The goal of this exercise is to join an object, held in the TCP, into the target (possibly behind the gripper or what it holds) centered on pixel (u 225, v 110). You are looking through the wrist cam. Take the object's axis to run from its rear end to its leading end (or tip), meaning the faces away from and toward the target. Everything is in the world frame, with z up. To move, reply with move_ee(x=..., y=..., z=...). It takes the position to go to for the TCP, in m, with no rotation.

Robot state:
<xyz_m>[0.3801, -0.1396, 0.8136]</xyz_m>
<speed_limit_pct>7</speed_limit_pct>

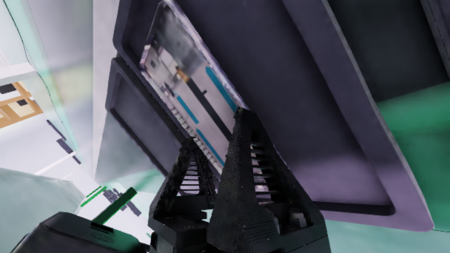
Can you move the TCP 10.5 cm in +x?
move_ee(x=0.4851, y=-0.1396, z=0.8136)

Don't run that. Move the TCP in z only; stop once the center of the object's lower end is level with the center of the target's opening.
move_ee(x=0.3801, y=-0.1396, z=0.8112)

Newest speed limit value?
7%
